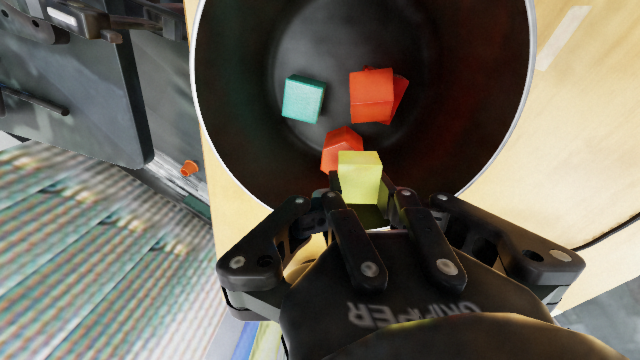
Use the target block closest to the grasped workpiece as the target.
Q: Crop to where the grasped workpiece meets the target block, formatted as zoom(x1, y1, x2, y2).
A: zoom(290, 100, 440, 250)
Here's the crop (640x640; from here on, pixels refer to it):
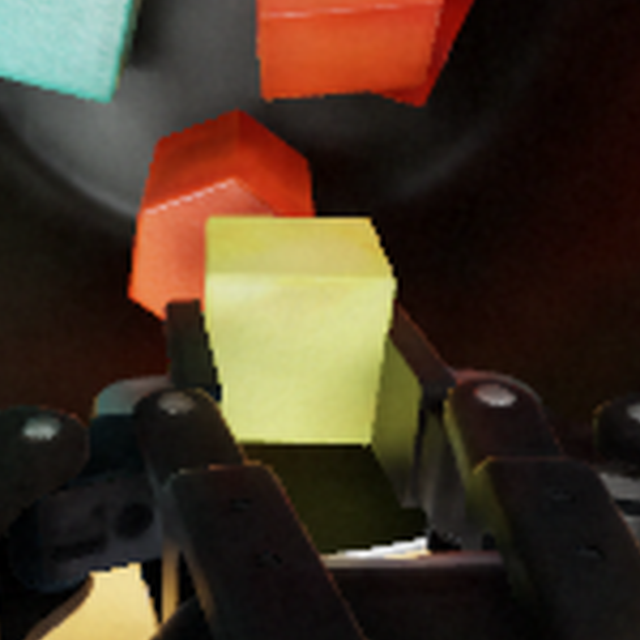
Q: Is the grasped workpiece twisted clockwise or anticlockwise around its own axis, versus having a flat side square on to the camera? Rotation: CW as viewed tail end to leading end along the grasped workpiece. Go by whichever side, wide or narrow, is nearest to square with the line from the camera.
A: clockwise
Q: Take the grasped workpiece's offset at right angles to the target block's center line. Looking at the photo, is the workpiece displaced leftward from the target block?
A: No
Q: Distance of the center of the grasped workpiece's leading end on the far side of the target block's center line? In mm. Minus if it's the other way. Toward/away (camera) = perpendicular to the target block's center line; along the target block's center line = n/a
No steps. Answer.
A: -1.8
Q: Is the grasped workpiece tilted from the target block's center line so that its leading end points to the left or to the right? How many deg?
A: 3 degrees left
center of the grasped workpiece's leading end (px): (282, 293)
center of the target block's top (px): (219, 268)
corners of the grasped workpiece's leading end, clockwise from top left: (206, 213), (370, 215), (351, 367), (202, 363)
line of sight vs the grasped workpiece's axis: 26 degrees
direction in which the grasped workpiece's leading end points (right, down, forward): [0.08, -0.49, 0.87]
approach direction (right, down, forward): [0.12, -0.56, 0.82]
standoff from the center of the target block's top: 12.9 mm
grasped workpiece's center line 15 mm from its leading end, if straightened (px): (283, 336)
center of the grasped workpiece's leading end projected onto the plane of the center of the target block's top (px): (280, 261)
